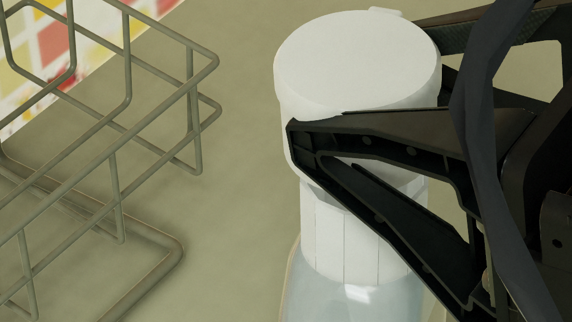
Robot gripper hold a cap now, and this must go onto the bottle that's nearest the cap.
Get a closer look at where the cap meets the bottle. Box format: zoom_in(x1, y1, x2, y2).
zoom_in(200, 0, 480, 280)
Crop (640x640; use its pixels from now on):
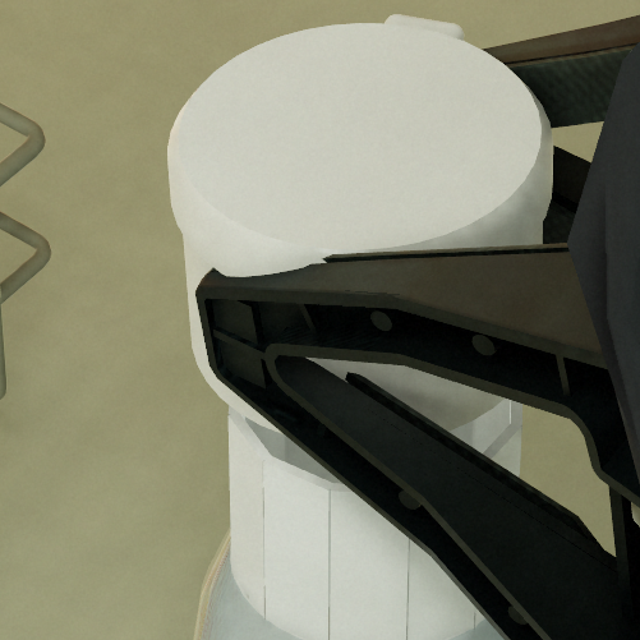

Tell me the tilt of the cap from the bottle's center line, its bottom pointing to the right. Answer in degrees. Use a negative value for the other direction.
2

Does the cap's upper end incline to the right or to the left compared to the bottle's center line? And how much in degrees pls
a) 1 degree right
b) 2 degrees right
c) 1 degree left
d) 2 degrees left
d

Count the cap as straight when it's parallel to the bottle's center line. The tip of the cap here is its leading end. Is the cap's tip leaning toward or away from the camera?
It's leaning away from the camera.

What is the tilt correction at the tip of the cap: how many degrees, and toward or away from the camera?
2° toward the camera

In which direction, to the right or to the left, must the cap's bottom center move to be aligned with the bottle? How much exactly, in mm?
1.3 mm right

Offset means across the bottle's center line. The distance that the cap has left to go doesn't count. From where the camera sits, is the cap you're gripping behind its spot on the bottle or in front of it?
Behind

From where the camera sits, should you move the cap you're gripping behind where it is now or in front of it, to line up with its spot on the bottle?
In front
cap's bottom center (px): (365,331)
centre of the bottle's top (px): (375,394)
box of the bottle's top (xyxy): [229, 302, 523, 493]
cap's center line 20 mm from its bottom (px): (361,205)
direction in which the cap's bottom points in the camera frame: [0.06, 0.74, 0.67]
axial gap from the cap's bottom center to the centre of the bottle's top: 8.0 mm
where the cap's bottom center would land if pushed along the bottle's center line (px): (365,382)
